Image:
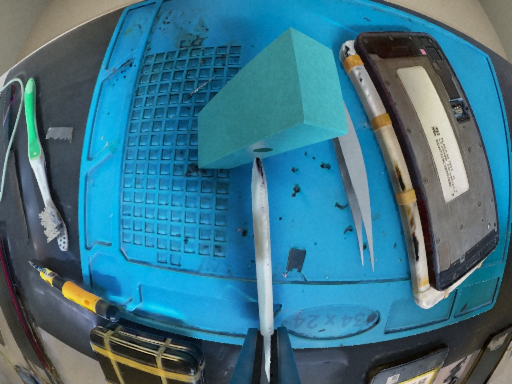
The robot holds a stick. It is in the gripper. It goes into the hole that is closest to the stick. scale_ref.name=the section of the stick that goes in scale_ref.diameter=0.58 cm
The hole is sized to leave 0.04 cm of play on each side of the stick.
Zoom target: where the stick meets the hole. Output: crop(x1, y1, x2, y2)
crop(210, 140, 320, 250)
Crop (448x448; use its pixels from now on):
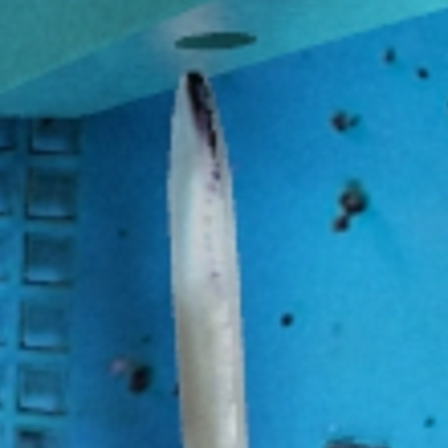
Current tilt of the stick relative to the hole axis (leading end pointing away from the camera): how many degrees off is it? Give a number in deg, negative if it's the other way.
-7
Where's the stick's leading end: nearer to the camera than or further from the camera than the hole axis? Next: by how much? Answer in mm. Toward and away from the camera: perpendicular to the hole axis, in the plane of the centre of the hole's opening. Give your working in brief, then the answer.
Leading end at x=193, y=71, hole at x=215, y=41
Gap along the axis ≈ 0.7 mm
Pushed straight in, it lands at x=192, y=64
Its miss has a component of 20.8 px further from the camera
Scale that way ≈ 2.28 px/mm
Offset = 20.8 / 2.28 = 9.1 mm
=> 9.1 mm further
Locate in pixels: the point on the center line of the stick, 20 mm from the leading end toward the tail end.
x=205, y=290
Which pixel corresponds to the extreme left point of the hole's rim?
x=173, y=44
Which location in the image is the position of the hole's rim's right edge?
x=257, y=39
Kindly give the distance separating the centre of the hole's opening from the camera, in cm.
7.3 cm
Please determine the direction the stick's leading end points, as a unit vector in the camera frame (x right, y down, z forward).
[-0.06, -0.99, -0.10]
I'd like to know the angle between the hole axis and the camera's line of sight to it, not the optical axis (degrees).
78
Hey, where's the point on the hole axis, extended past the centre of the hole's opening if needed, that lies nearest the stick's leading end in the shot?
x=216, y=50
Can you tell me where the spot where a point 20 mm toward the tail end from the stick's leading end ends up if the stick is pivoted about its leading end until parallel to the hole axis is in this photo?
x=206, y=294
